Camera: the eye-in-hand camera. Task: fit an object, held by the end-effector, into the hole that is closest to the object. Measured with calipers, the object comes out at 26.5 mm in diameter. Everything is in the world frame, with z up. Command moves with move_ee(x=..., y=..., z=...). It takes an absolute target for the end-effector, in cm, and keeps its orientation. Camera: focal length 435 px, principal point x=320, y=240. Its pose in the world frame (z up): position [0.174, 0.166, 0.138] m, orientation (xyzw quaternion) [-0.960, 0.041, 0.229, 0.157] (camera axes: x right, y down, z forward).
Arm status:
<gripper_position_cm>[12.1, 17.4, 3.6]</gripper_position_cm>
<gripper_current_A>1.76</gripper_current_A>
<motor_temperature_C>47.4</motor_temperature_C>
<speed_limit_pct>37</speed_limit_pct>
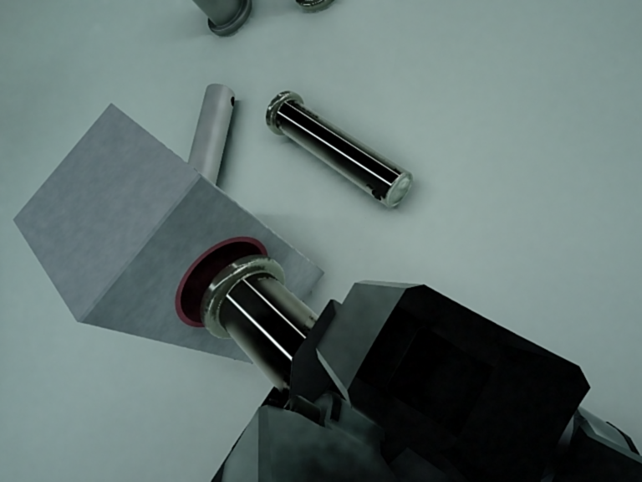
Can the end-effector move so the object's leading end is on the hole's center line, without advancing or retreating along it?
move_ee(x=12.1, y=17.4, z=4.0)
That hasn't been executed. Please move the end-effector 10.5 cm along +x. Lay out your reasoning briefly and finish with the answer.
Now at [12.1, 17.4, 3.6]
Move by [10.5, 0.0, 0.0]
x: 12.1 + 10.5 = 22.6
y: 17.4 + 0.0 = 17.4
z: 3.6 + 0.0 = 3.6
=> move_ee(x=22.6, y=17.4, z=3.6)
